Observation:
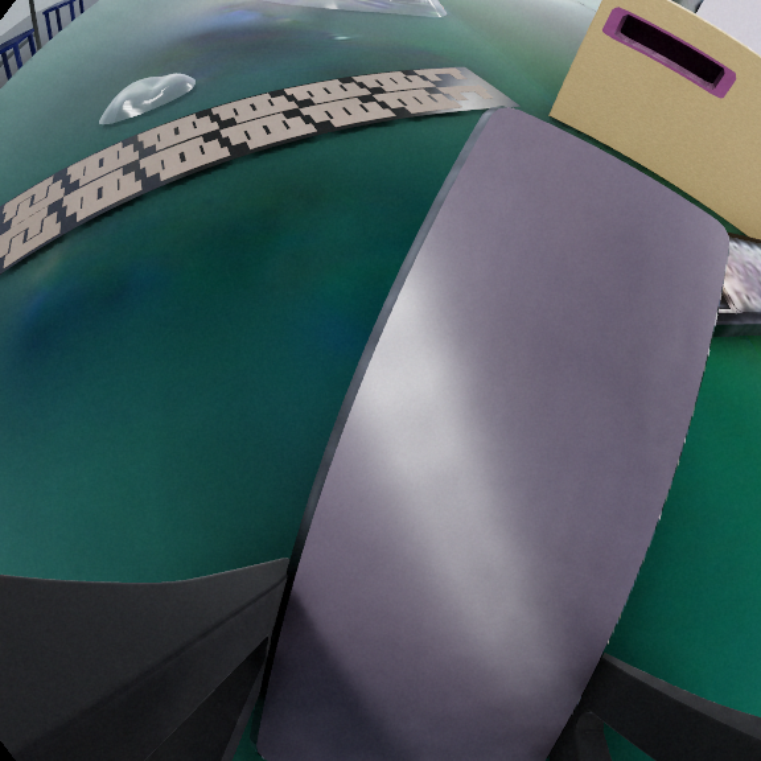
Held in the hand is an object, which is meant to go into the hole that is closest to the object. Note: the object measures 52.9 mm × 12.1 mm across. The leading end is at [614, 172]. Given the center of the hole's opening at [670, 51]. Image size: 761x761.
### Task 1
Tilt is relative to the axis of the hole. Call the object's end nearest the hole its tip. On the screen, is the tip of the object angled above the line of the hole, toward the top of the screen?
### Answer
Yes
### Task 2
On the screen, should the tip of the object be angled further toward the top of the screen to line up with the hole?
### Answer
No
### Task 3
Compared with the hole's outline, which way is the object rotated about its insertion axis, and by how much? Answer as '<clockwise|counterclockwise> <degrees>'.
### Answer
clockwise 5
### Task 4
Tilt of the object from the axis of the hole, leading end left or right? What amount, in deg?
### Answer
Right, 1 degree
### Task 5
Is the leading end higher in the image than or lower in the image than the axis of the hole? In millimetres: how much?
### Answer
Lower, 7.2 mm
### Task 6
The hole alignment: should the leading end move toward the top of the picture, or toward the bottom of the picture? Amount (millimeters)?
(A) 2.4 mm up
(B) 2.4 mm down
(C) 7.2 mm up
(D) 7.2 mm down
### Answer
C
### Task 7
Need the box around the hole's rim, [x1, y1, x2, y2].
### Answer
[614, 15, 724, 89]
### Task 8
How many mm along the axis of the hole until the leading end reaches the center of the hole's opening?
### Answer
Unclear from nearly end-on: roughly 144 to 168 mm. A side view would help.
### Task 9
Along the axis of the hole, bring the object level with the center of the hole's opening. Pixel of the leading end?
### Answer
[665, 63]
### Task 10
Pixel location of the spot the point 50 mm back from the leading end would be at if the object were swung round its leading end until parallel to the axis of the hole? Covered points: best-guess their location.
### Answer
[524, 360]
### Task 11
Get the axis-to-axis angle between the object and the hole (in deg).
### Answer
25 degrees
